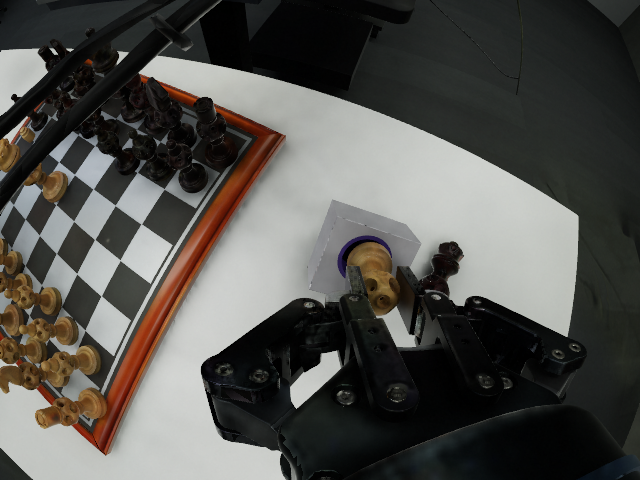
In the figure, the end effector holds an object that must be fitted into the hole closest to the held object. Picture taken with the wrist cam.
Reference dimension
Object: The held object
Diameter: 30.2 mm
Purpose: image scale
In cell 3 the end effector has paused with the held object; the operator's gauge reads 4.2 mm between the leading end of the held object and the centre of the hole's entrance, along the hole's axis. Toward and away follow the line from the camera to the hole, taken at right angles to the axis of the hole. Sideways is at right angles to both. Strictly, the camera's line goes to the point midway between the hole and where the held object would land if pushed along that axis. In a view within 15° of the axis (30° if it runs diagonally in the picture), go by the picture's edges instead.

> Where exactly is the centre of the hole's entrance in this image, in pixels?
(365, 260)
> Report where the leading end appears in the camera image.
(369, 262)
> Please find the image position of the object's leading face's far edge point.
(375, 281)
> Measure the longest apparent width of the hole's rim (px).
47 px
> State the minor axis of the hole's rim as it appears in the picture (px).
41 px
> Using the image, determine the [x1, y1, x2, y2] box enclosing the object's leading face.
[346, 241, 390, 282]
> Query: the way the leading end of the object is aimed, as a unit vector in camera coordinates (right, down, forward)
[0.01, -0.31, 0.95]
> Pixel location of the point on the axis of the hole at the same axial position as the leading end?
(366, 263)
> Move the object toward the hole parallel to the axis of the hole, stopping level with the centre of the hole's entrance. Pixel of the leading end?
(367, 259)
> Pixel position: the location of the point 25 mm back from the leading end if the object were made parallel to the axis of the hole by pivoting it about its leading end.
(376, 282)
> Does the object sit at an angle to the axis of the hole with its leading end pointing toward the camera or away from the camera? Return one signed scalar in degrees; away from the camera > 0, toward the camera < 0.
+7.0
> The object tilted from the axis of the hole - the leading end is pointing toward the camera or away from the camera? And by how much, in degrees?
Away, 7.0°
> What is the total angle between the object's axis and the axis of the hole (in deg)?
7.0°
